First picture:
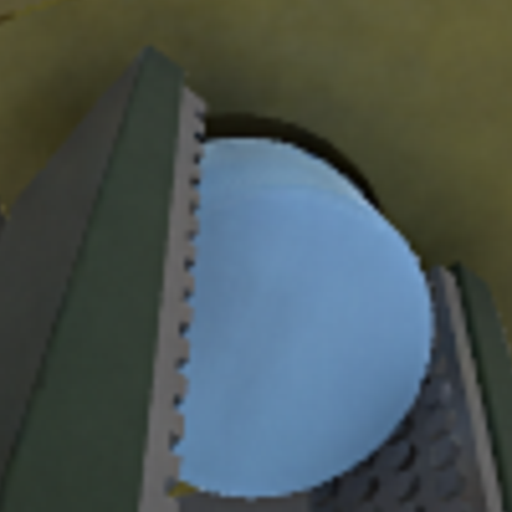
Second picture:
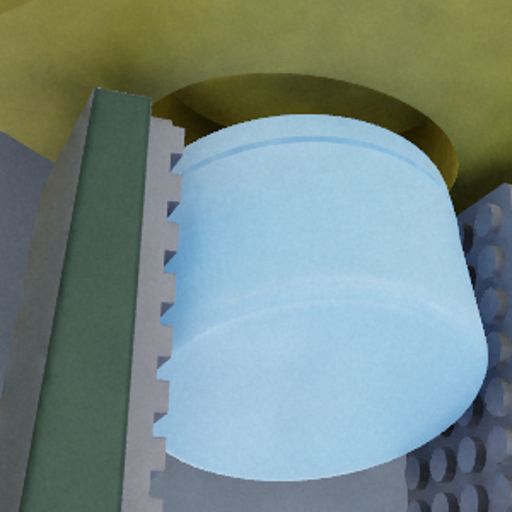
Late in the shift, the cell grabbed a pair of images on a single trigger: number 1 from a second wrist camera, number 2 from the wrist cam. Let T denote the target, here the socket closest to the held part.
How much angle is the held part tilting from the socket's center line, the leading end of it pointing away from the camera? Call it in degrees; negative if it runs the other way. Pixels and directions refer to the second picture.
15
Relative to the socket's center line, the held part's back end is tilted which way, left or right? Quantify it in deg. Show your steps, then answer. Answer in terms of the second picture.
Leading end at (287, 229)
10 mm back along its center line: (300, 313)
If it were straight, that would be at (277, 327)
The difference has a component of 20.5 px right
At about 10.95 px/mm, that's 20.5 / 10.95 = 1.9 mm
Its back end leans asin(1.9 / 10) = 11° that way, so its leading end points left
So: Right, 11°
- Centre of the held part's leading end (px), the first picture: (233, 285)
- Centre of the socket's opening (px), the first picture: (238, 251)
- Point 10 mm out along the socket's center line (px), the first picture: (232, 298)
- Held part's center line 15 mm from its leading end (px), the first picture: (265, 337)
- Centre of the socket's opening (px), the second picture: (294, 162)
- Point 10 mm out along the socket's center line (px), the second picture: (285, 254)
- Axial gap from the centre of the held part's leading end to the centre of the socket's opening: 7.4 mm
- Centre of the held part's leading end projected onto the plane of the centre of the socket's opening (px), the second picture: (294, 162)
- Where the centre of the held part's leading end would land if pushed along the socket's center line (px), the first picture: (238, 251)
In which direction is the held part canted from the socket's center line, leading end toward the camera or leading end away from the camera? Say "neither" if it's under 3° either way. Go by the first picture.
Away
